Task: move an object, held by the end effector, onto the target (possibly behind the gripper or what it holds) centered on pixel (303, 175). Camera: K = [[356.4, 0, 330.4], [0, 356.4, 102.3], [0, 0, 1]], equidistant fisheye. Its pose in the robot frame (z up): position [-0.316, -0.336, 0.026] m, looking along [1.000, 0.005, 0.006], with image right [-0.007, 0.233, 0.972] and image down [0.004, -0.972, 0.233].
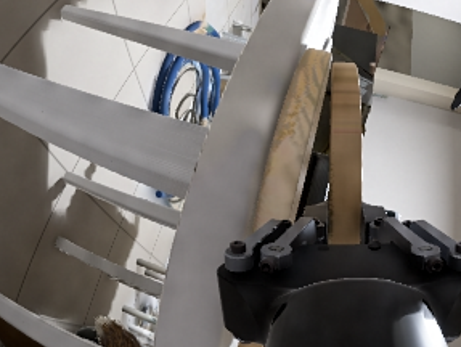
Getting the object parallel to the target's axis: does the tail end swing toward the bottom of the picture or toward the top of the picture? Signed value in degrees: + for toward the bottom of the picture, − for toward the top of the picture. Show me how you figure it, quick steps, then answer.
Leading end at (329, 183)
10 mm back along its center line: (341, 184)
If it were straight, that would be at (341, 186)
The difference has a component of 2.4 px toward the top of the picture
At about 1.16 px/mm, that's 2.4 / 1.16 = 2.1 mm
Its tail end leans asin(2.1 / 10) = 12° that way, so its leading end points toward the bottom of the picture
So: 12
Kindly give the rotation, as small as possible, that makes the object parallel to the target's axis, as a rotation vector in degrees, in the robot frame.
[12, 1, 0]
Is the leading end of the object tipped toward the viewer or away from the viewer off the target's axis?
away
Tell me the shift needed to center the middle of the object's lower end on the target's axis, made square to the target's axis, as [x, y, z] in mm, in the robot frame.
[-10.6, 3.8, 0.0]
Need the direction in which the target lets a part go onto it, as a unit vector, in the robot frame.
[0.00, 0.00, -1.00]
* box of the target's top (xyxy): [273, 53, 332, 297]
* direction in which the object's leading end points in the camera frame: [-1.00, -0.02, 0.01]
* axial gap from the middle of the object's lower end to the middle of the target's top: 22.8 mm
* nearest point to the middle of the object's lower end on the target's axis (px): (330, 182)
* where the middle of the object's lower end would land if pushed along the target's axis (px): (303, 177)
